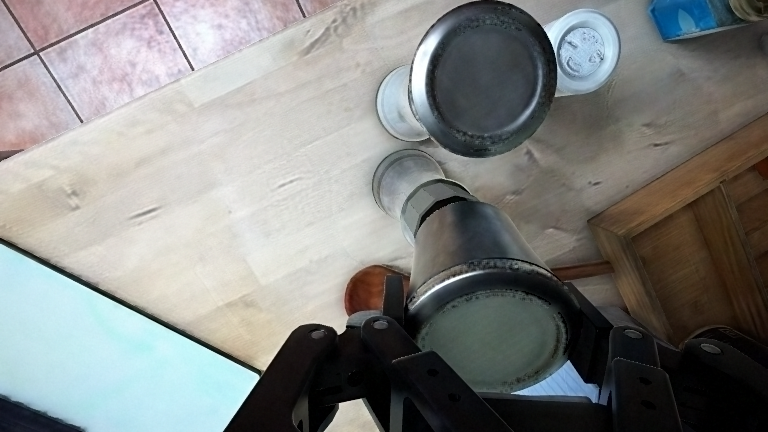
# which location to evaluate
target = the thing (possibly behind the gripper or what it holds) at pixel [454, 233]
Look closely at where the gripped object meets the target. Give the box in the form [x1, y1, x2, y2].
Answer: [350, 110, 630, 390]
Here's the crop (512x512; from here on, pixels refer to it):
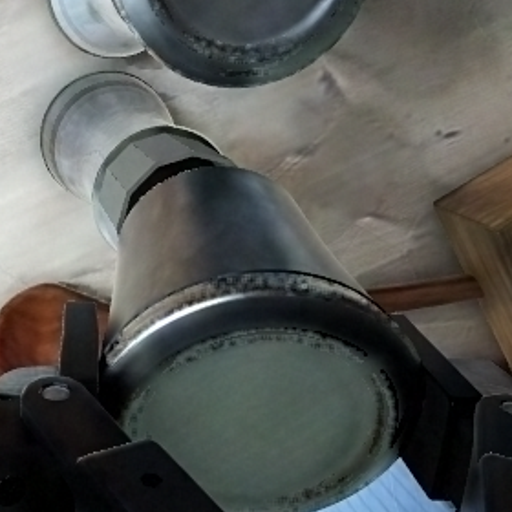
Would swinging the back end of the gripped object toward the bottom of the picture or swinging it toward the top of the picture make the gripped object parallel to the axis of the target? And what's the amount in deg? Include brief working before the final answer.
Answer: Leading end at (209, 246)
50 mm back along its center line: (246, 388)
If it were straight, that would be at (283, 321)
The difference has a component of 71.2 px toward the bottom of the picture
At about 4.62 px/mm, that's 71.2 / 4.62 = 15.4 mm
Its back end leans asin(15.4 / 50) = 18° that way, so its leading end points toward the top of the picture
So: 18° up
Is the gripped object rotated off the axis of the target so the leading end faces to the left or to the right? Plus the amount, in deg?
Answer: 6° right
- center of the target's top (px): (191, 226)
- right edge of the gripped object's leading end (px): (303, 249)
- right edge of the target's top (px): (265, 224)
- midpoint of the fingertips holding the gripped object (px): (224, 335)
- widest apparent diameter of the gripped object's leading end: 189 px
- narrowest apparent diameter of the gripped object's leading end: 150 px
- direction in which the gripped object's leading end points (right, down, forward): [0.02, -0.52, 0.86]
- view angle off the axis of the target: 22°
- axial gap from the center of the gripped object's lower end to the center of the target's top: 17.2 mm
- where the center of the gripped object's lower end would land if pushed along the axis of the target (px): (192, 228)
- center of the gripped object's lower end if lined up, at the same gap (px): (209, 243)
